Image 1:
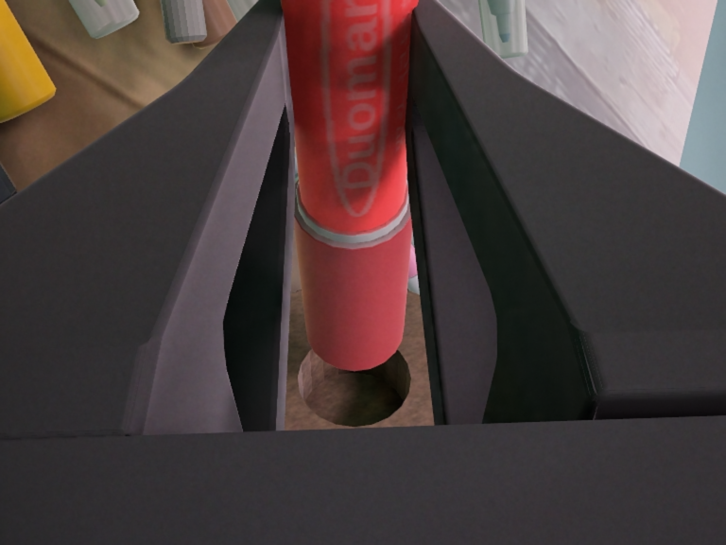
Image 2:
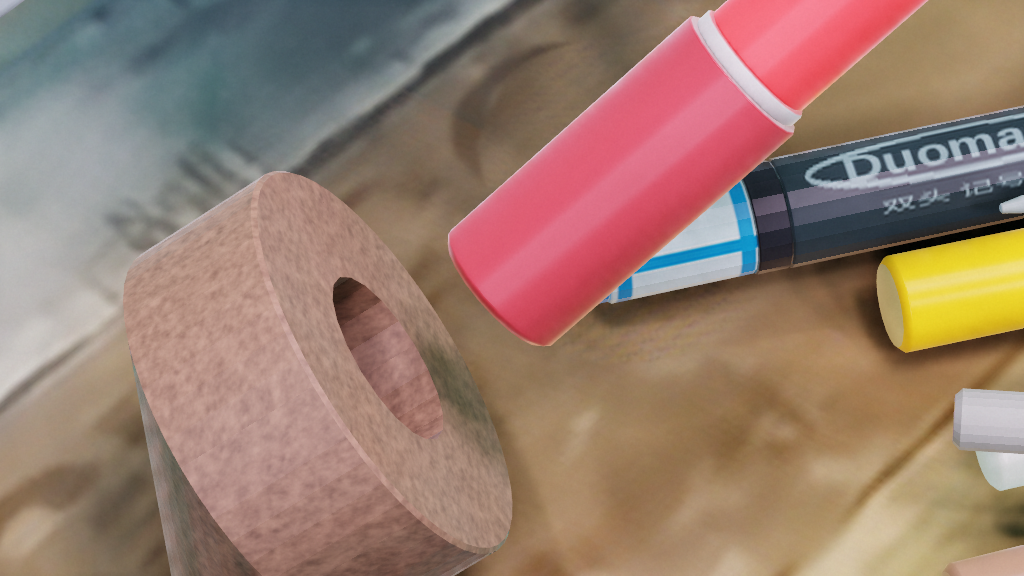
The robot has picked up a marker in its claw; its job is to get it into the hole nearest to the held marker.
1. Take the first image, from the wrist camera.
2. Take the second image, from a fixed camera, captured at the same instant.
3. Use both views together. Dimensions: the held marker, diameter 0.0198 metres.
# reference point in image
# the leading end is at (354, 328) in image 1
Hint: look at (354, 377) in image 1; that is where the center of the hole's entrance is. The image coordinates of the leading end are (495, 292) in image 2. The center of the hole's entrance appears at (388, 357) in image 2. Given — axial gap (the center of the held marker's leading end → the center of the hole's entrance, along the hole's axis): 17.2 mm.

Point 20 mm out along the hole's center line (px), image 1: (354, 320)
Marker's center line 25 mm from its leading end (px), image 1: (353, 261)
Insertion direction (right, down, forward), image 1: [-0.01, 0.67, 0.74]
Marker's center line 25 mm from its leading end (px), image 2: (636, 168)
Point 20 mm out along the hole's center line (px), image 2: (512, 281)
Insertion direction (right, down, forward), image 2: [-0.82, 0.50, 0.27]
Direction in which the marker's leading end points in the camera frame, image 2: [-0.73, 0.64, 0.26]
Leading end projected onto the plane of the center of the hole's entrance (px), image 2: (388, 358)
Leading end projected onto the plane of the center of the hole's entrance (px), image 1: (354, 377)

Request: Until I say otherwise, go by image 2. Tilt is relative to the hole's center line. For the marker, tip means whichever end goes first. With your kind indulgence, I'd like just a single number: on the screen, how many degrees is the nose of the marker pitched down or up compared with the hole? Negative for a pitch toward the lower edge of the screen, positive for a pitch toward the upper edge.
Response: -9.4°
